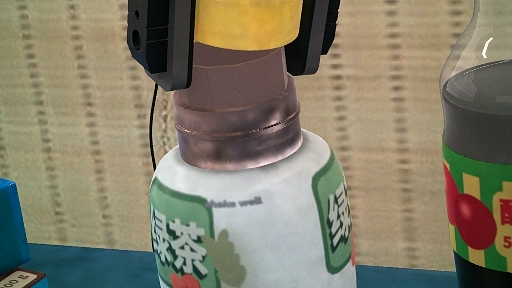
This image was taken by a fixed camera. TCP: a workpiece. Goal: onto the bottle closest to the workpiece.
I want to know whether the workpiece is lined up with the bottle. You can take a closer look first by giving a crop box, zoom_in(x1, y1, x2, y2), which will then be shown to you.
zoom_in(70, 0, 310, 240)
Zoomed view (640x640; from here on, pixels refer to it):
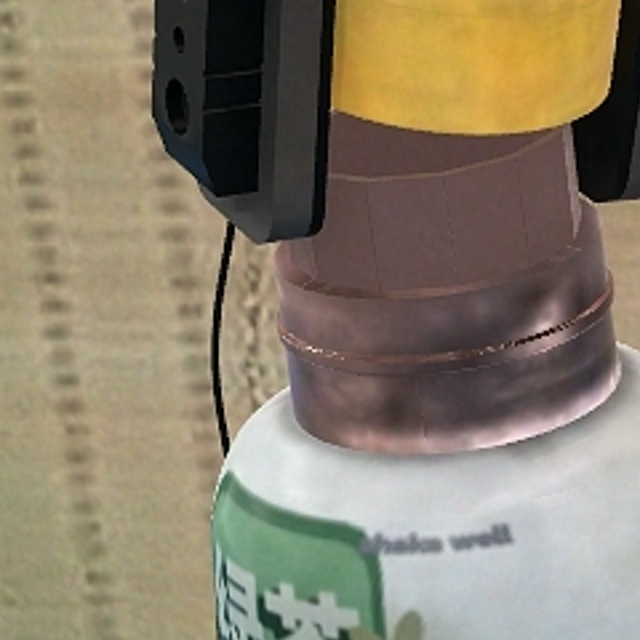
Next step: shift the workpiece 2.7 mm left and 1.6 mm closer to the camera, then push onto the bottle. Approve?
No. Swing the workpiece's back end 13° left and 7° farther from the camera, pivoting on its lower end. Then make that move, and push it straight on.
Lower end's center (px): (437, 65)
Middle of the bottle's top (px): (423, 132)
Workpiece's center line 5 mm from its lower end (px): (442, 25)
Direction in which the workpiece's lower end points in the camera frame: [-0.12, 0.88, 0.46]
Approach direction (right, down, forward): [0.12, 0.92, 0.37]
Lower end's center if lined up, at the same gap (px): (415, 72)
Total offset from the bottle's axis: 3.1 mm
